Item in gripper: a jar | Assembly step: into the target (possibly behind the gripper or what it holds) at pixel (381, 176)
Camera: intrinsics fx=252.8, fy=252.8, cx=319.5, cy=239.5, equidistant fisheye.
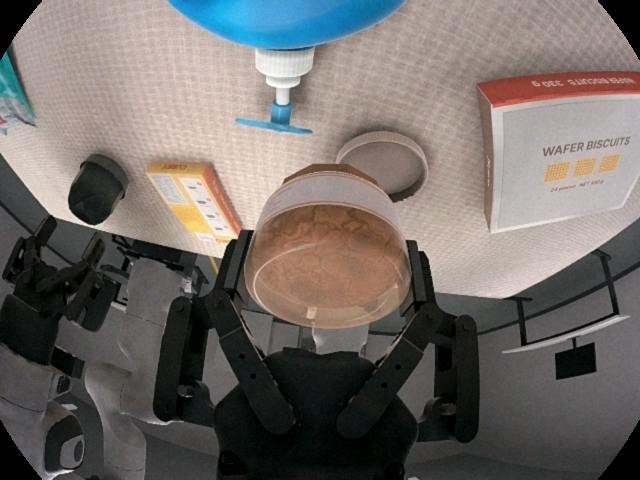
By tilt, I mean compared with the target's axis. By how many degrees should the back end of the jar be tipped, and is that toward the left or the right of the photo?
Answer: 4°, toward the left.
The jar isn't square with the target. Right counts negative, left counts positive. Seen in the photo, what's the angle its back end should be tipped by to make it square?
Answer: 4°
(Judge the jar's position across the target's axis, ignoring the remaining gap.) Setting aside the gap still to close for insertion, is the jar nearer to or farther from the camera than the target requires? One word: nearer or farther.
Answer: nearer
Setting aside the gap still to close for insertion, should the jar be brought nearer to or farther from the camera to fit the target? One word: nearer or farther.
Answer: farther
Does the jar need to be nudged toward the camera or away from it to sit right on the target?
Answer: Away from it
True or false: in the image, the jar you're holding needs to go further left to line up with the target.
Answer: False
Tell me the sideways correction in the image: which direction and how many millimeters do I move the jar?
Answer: Right, 38.1 mm
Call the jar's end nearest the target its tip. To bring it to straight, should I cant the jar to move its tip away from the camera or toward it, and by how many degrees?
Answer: Tip toward the camera, 15°
